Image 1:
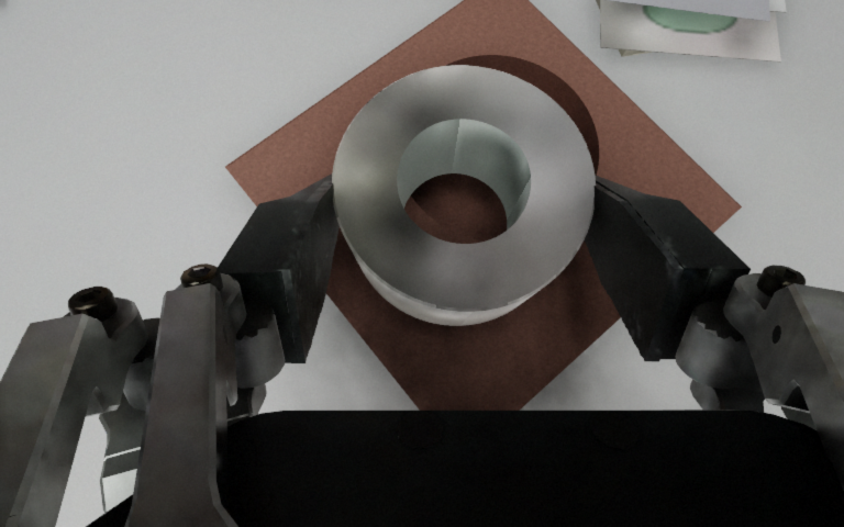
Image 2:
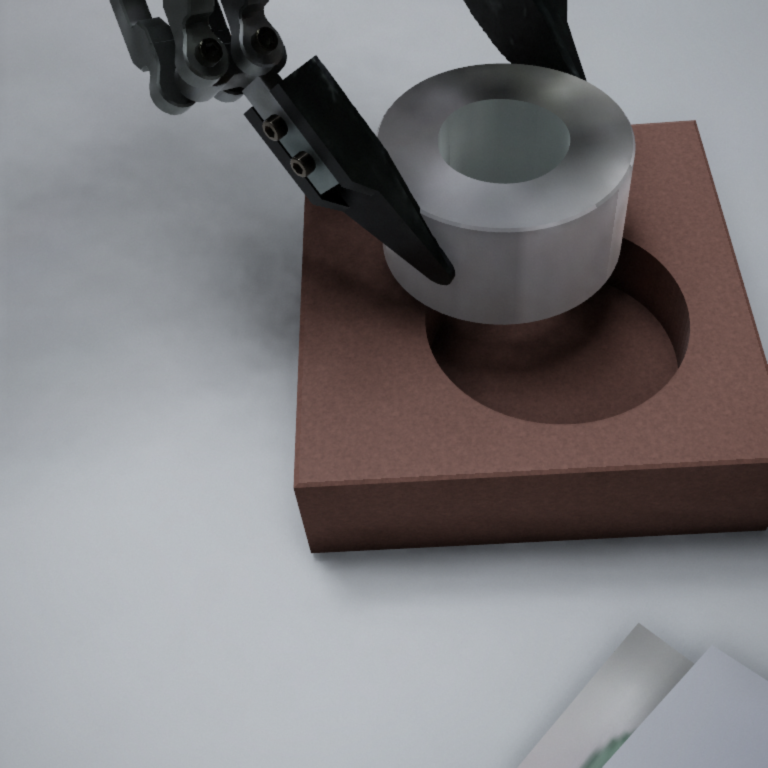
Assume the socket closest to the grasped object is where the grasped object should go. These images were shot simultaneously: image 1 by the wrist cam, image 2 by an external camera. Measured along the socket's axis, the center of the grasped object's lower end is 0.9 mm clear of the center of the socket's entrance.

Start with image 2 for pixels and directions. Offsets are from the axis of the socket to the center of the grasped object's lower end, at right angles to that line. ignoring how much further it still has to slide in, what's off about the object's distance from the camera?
it's too far

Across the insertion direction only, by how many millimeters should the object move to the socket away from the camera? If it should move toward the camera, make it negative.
-26 mm
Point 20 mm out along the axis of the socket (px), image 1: [509, 109]
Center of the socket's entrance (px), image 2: [556, 316]
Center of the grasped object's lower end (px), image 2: [500, 236]
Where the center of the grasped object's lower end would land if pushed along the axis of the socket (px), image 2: [500, 239]
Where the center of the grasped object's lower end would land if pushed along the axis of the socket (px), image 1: [454, 223]

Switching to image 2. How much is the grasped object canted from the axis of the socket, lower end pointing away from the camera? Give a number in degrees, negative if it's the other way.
-1

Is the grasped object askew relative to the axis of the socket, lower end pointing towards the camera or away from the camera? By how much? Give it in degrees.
Towards, 1 deg
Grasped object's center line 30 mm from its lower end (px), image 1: [462, 183]
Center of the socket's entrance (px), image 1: [496, 143]
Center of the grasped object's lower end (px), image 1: [454, 222]

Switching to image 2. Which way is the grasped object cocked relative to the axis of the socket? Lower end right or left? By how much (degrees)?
0 deg
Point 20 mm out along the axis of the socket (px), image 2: [560, 261]

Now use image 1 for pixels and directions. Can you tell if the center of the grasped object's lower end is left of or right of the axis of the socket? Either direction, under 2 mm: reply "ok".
Left

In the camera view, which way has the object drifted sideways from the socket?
To the left
